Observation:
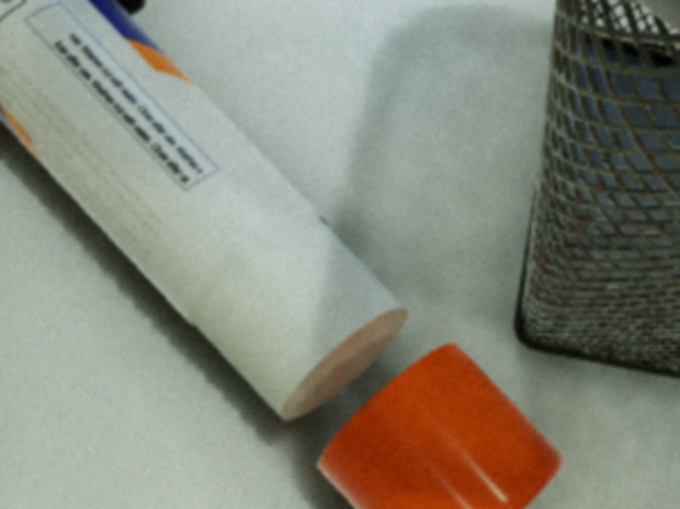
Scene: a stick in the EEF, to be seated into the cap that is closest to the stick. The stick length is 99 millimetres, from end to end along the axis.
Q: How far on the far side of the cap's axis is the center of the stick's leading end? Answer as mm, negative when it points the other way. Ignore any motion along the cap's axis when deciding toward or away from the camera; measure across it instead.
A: 1.6
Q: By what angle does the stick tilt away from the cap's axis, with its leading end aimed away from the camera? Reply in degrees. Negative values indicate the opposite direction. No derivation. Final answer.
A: 0
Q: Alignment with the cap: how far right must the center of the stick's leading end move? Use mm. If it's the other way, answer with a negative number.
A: 0.5
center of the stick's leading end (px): x=346, y=364
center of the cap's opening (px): x=389, y=404
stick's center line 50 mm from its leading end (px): x=132, y=136
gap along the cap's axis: 9.3 mm
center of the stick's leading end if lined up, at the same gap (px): x=347, y=360
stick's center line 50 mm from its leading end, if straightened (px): x=134, y=136
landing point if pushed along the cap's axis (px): x=387, y=408
